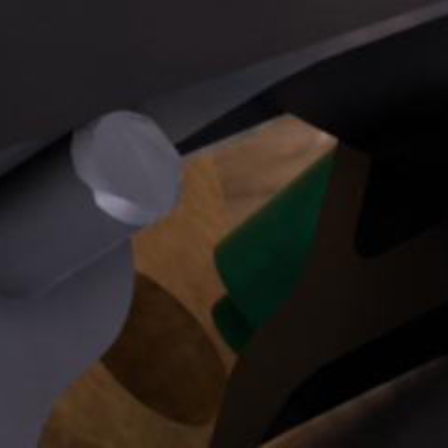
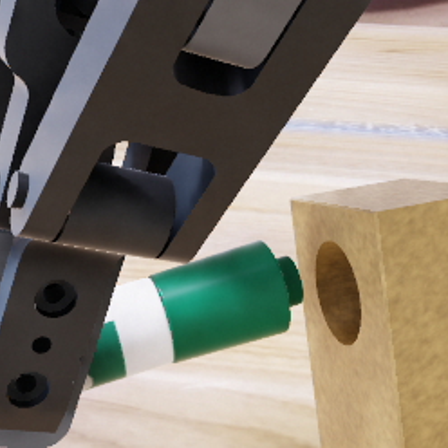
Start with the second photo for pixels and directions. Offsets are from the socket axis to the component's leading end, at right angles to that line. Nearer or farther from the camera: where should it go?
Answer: nearer

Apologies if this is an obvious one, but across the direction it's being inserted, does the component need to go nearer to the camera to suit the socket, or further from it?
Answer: nearer

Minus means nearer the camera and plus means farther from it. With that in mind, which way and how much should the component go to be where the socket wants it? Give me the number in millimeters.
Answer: -3.8 mm

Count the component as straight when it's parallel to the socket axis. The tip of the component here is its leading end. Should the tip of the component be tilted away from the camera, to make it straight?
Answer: Yes

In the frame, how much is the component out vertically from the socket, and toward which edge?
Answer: 4.4 mm, toward the top edge

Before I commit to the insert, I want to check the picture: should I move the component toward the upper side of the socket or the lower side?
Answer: Move it toward the lower side in the picture.

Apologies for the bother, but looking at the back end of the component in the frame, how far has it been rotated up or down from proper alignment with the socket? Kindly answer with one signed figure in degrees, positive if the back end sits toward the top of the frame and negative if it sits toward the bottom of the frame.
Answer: -5°

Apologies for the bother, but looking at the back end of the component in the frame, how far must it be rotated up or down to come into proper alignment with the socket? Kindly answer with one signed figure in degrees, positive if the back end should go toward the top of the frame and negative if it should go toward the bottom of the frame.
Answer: +5°
